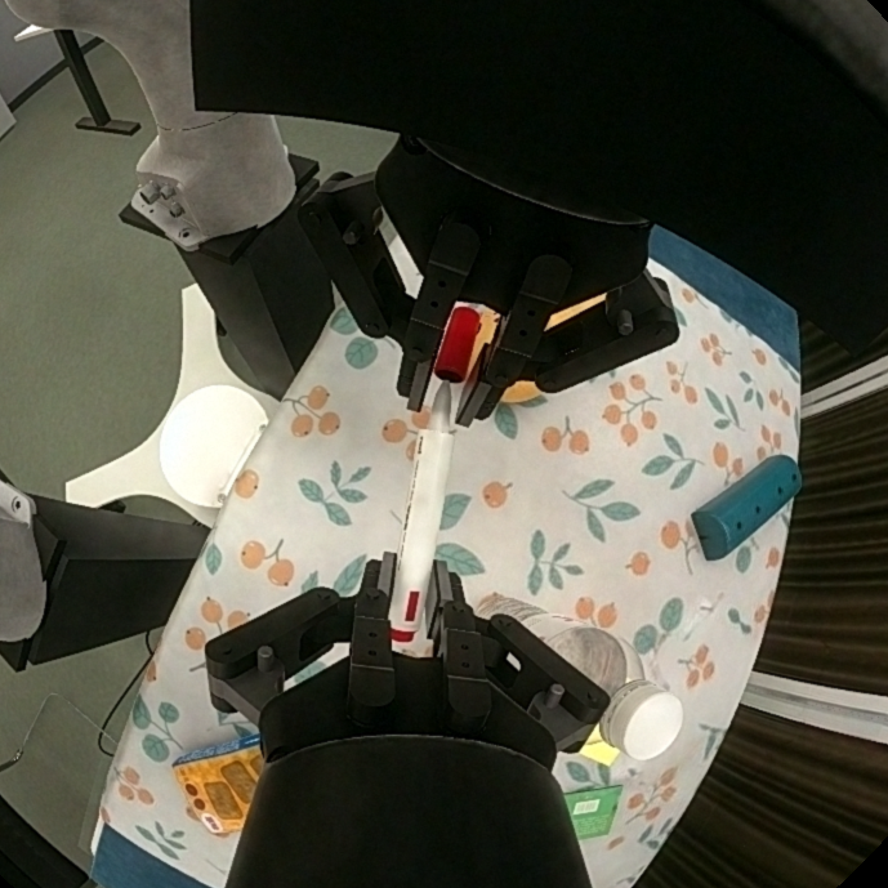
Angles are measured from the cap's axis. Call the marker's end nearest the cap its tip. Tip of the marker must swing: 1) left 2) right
2
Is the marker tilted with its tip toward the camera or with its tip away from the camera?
It's tilted 10° with its tip toward the camera.
